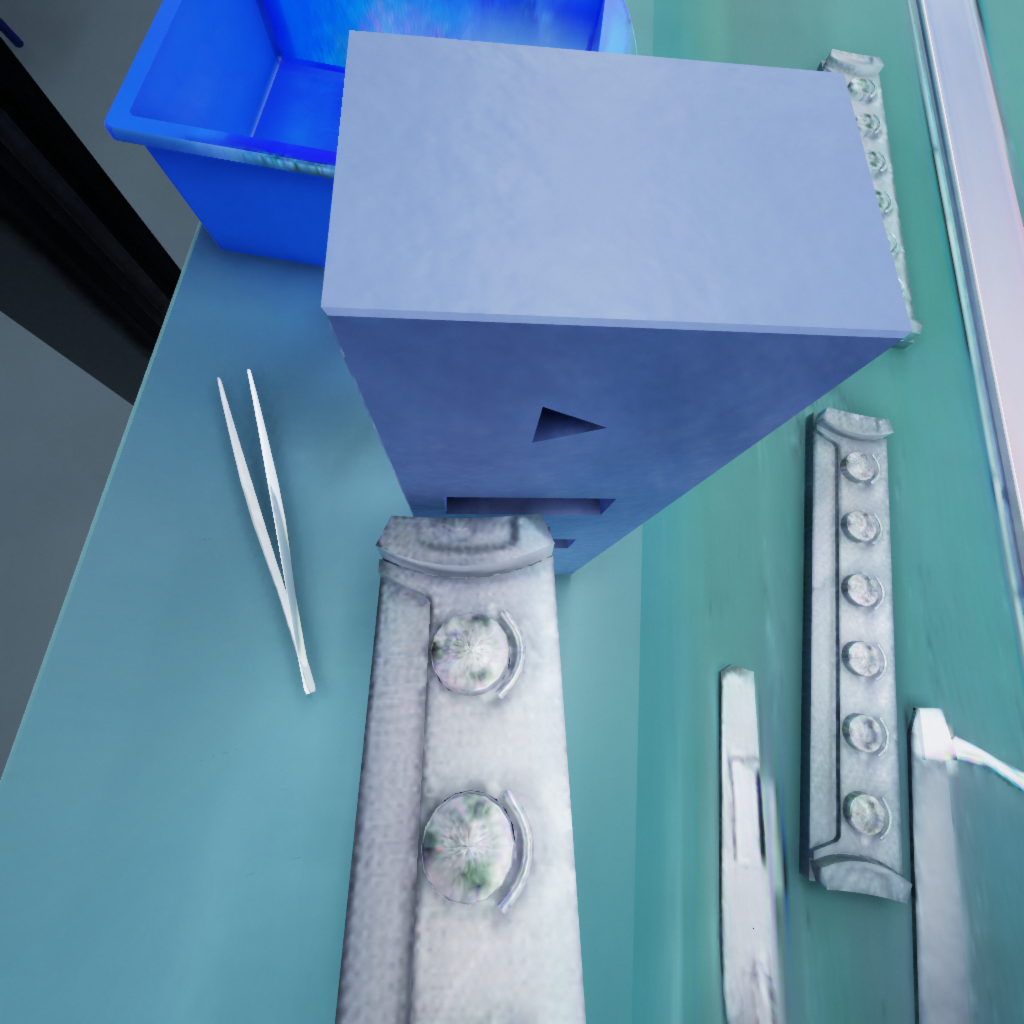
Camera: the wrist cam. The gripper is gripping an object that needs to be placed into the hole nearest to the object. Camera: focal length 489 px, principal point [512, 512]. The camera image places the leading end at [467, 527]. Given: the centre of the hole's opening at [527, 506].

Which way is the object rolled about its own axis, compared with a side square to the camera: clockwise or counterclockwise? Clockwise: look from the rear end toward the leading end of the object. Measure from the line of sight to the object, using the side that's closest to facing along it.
counterclockwise
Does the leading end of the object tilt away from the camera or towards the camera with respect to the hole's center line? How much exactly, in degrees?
away, 12 degrees
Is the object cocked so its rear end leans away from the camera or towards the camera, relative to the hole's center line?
towards
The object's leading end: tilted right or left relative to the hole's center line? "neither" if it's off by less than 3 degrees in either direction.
neither
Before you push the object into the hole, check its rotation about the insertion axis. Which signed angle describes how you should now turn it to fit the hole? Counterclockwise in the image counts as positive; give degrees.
-3°
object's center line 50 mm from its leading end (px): [464, 765]
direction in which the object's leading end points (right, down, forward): [-0.03, -0.89, 0.46]
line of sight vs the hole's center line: 74 degrees
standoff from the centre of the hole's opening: 5.3 mm
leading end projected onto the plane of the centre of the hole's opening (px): [468, 506]
